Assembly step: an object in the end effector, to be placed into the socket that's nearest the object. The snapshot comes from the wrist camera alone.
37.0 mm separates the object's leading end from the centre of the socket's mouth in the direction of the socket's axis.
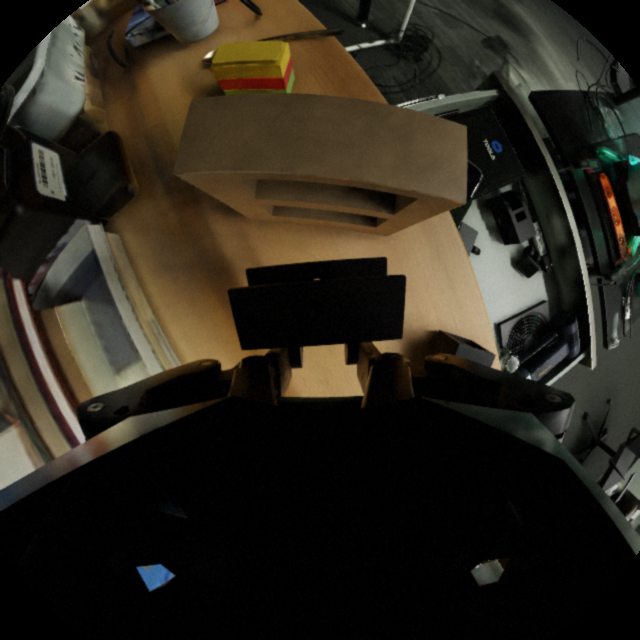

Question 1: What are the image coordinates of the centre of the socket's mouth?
[324, 195]
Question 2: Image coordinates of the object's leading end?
[315, 270]
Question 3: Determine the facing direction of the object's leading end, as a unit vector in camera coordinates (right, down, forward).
[-0.08, -0.89, -0.44]
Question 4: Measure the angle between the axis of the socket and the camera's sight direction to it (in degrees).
75
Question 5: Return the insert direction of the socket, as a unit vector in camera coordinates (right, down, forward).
[0.12, -0.97, -0.20]
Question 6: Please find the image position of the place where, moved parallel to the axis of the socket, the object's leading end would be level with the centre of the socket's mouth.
[324, 193]
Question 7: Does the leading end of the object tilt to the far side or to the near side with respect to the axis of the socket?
near side
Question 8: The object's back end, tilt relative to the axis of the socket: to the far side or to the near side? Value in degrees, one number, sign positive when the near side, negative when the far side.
-15
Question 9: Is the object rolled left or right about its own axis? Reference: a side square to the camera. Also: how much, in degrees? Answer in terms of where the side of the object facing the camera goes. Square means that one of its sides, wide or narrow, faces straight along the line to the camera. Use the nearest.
2° left
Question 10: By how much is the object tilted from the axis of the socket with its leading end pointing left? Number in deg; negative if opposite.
11
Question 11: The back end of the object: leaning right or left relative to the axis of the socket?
right
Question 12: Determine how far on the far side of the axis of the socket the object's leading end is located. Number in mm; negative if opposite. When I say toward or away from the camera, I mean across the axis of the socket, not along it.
-2.8
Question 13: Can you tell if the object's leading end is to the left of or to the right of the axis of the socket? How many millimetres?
0.1 mm left
